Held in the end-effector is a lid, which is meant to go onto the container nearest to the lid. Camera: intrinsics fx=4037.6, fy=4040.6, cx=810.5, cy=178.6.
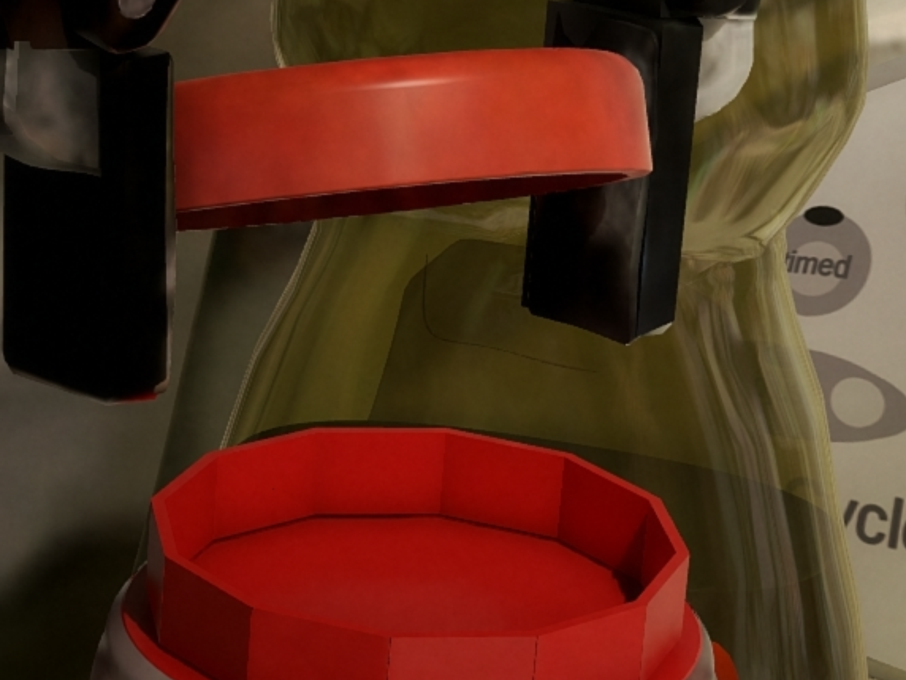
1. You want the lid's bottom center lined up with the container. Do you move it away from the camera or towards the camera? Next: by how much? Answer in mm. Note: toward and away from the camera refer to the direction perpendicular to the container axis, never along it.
16.1 mm towards

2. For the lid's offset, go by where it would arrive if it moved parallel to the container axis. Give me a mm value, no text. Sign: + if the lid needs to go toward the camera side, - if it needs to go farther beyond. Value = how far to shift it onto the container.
16.1

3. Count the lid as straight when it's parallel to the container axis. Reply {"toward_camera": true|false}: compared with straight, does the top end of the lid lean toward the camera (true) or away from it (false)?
{"toward_camera": false}

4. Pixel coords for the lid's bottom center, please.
(358, 205)

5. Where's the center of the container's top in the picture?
(420, 525)

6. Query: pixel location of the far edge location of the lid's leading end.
(378, 215)

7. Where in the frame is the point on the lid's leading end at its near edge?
(335, 195)

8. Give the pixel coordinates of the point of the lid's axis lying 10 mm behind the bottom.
(349, 115)

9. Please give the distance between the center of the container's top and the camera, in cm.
44.3 cm

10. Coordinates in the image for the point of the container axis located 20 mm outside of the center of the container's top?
(433, 353)

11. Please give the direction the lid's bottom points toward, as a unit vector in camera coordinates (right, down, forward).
[0.10, 0.99, -0.04]

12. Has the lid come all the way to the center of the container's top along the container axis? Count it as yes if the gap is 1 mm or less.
no

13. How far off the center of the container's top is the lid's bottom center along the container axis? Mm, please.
30.6 mm

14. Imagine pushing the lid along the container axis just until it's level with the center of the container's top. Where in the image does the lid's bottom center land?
(340, 463)
